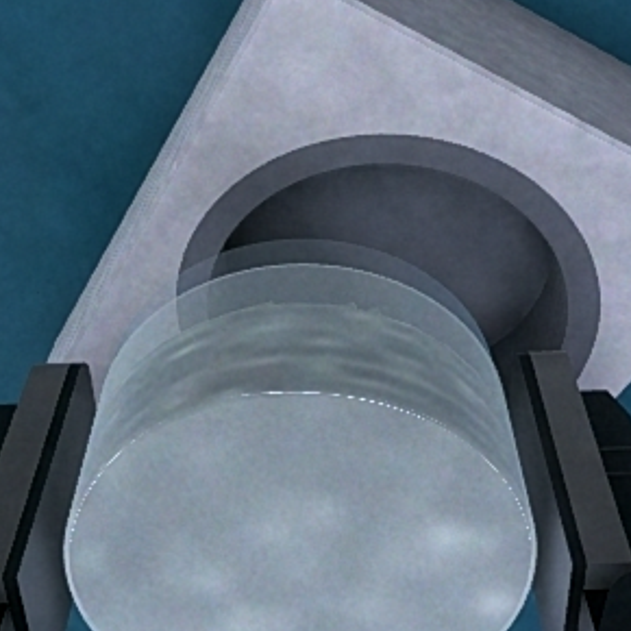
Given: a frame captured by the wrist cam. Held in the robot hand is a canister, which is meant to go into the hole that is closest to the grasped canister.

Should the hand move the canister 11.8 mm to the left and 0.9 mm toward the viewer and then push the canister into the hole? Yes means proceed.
No. That move goes the wrong way. Tilt the canister's tail end 4° to the left and 2° away from the viewer, pivoting on its leading end. Shift the canister 11.8 mm to the right and 0.9 mm toward the viewer. Then slide it straight in.

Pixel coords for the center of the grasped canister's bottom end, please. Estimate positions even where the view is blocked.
(303, 399)

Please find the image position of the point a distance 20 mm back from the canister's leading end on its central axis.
(302, 505)

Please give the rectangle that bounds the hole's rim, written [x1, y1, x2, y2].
[208, 163, 568, 447]

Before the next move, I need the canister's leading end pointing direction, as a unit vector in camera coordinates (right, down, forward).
[-0.02, -0.46, 0.89]

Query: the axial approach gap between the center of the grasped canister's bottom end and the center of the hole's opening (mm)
18.8

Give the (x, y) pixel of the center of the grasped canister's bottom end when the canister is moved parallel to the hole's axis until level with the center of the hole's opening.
(312, 316)

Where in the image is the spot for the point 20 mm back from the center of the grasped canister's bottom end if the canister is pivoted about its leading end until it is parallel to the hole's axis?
(292, 509)
